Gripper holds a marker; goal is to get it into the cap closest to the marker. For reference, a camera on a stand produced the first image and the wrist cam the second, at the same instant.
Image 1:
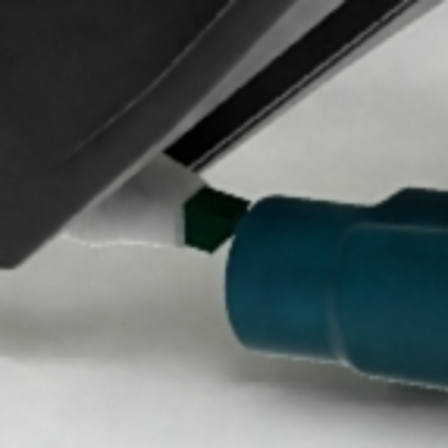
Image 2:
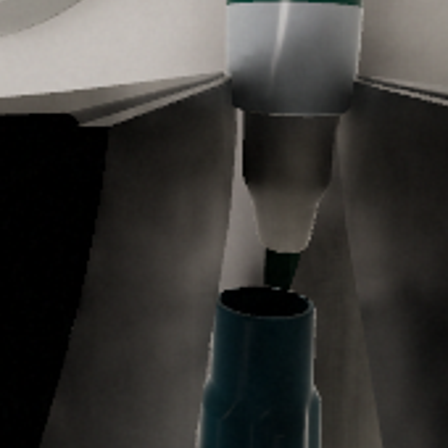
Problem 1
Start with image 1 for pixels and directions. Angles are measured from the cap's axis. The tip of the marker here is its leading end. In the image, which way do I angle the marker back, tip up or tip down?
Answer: Tip up
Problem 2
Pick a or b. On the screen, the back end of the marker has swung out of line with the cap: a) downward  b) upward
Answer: b
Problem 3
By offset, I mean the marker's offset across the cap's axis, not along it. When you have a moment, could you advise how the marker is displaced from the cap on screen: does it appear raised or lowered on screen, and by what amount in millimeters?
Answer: Raised, 4 mm
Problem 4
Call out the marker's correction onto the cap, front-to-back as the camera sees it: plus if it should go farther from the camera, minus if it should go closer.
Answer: -1 mm
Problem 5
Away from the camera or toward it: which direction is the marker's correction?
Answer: Toward the camera.
